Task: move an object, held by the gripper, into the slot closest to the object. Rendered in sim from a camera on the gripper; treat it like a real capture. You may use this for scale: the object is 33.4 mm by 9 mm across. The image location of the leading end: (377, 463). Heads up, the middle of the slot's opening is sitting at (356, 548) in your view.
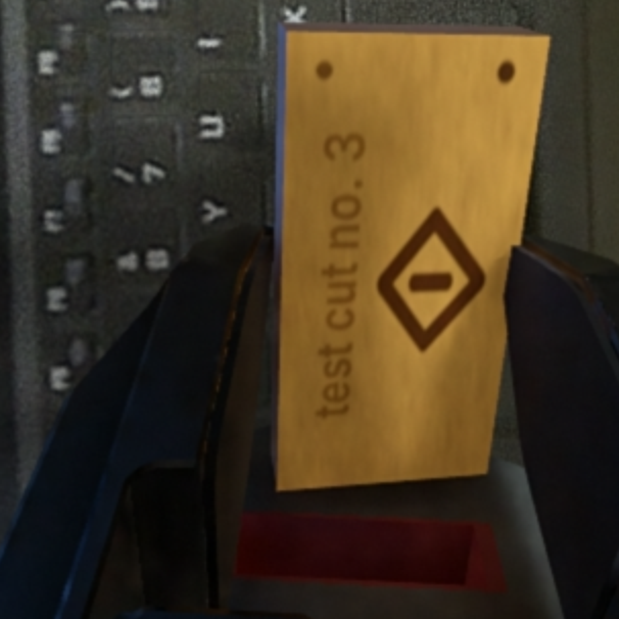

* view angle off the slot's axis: 46°
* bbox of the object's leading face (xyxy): [270, 437, 486, 493]
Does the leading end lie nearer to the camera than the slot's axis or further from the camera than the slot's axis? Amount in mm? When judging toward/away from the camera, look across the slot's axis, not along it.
15 mm further
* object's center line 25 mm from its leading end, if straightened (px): (390, 325)
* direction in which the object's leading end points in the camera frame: [-0.04, 0.93, 0.37]
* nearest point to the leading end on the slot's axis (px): (357, 530)
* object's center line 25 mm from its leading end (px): (389, 327)
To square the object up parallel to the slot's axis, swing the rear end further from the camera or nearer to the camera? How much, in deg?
1° further
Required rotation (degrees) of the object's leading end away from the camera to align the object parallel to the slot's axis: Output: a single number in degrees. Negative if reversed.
-1
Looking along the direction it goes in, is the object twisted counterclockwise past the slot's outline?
Yes.
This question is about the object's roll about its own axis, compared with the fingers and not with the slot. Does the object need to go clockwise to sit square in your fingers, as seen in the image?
Yes
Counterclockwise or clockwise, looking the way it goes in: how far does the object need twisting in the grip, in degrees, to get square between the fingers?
clockwise, 11 degrees
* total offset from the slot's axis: 15 mm
